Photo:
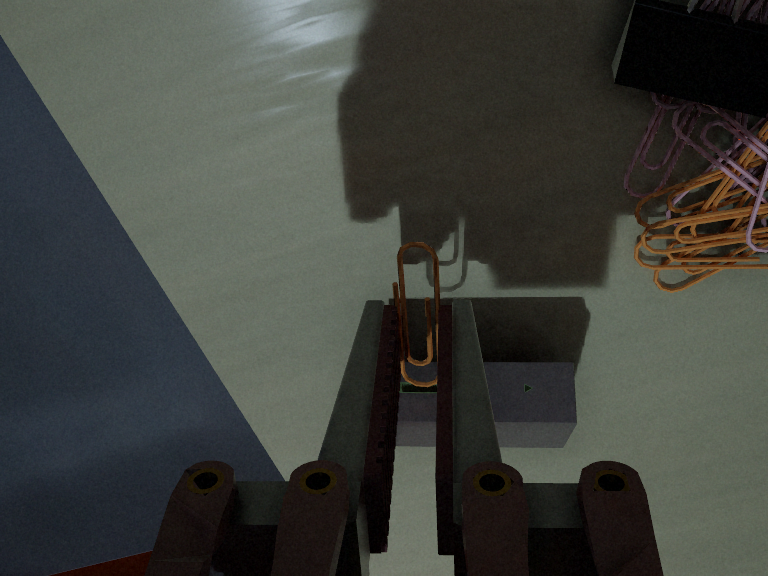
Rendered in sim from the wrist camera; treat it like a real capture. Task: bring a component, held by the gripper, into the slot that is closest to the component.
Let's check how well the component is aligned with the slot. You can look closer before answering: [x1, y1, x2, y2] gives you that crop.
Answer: [340, 300, 490, 450]
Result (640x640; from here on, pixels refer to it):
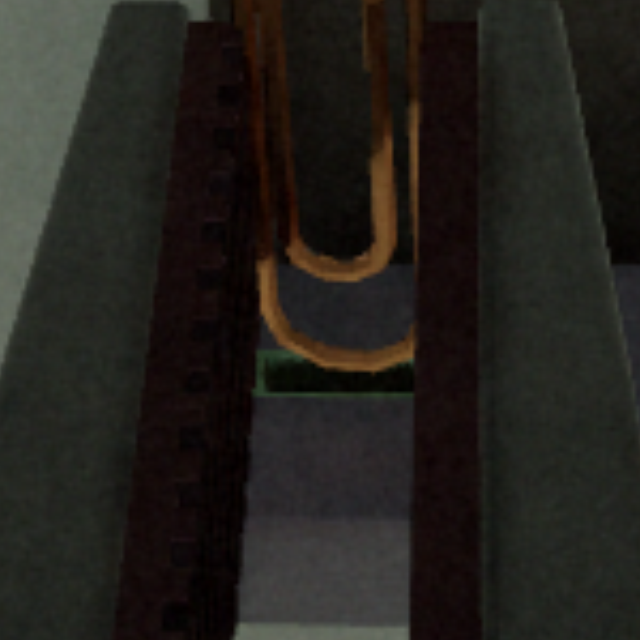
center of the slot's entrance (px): [360, 374]

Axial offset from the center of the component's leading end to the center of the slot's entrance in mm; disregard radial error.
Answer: Can't tell exactly from nearly end-on: roughly 0 to 16 mm. A look from the side would settle it.
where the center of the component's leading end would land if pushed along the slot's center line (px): [354, 388]
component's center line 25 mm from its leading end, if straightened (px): [332, 239]

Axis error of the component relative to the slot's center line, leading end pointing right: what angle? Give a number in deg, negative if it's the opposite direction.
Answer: 0.0

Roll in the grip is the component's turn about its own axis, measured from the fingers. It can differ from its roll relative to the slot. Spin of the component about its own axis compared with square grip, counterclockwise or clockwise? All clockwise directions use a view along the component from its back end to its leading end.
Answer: clockwise

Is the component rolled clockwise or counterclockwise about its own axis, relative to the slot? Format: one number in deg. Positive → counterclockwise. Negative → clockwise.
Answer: -6.2

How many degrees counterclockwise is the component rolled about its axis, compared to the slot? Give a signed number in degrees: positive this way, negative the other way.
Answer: -6.2

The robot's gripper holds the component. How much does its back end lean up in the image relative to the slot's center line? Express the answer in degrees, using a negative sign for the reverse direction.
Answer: 24.1

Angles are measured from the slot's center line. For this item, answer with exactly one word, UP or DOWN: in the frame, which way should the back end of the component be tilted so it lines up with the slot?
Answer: DOWN

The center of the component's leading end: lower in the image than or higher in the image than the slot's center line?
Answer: lower
